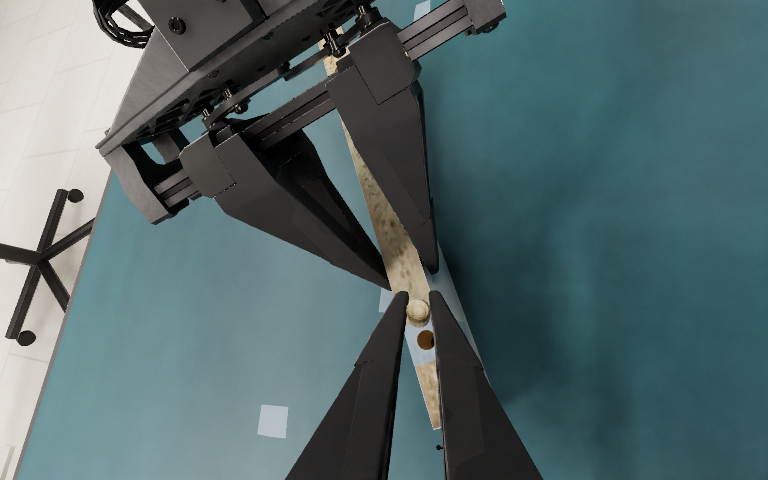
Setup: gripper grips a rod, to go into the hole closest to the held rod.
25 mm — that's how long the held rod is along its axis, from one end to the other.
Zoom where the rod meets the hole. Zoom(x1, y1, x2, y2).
zoom(330, 280, 470, 420)
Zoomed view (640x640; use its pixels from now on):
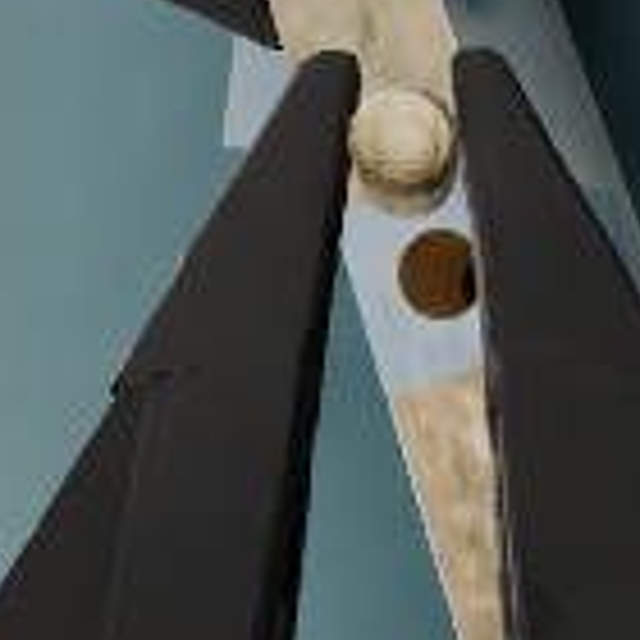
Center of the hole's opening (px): (440, 274)
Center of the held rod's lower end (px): (407, 171)
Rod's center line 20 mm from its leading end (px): (404, 145)
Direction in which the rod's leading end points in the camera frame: [0.09, 0.27, 0.96]
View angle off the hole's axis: 19.4°
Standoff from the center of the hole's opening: 15.0 mm
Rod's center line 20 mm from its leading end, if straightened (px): (314, 138)
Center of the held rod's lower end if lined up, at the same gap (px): (381, 260)
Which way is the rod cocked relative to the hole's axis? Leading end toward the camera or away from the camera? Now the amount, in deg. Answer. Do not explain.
Away, 19.1°
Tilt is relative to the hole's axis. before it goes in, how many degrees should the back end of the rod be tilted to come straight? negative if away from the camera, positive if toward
-19.1°
